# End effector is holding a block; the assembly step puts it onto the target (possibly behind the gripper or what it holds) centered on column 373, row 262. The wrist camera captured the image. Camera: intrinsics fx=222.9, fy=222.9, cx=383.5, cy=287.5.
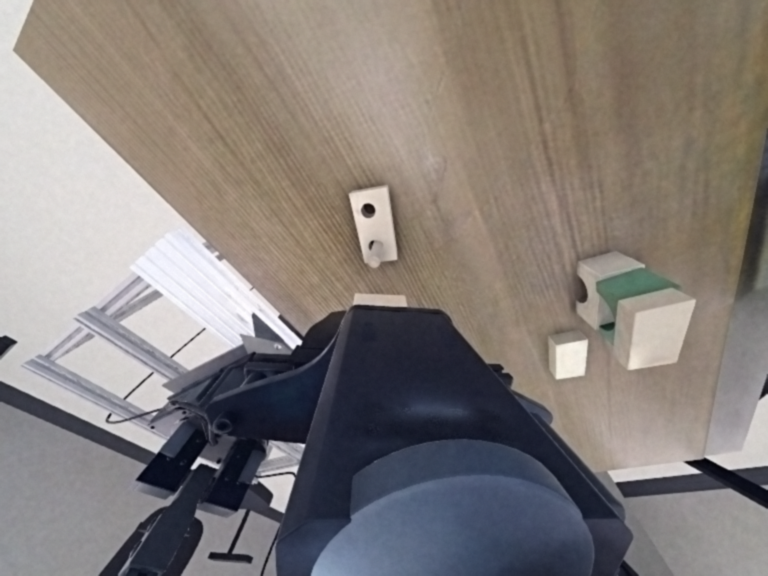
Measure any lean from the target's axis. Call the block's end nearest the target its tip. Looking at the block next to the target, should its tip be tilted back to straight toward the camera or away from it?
Its tip should be tilted back toward the camera.
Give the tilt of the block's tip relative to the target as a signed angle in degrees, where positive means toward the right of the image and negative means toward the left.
-5°
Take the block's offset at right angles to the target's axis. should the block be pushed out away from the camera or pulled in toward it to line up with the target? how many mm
pulled in toward the camera, 15.4 mm
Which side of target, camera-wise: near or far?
Far.
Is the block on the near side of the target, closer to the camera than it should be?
No
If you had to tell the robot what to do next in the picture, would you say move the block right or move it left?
I'd say move it left.
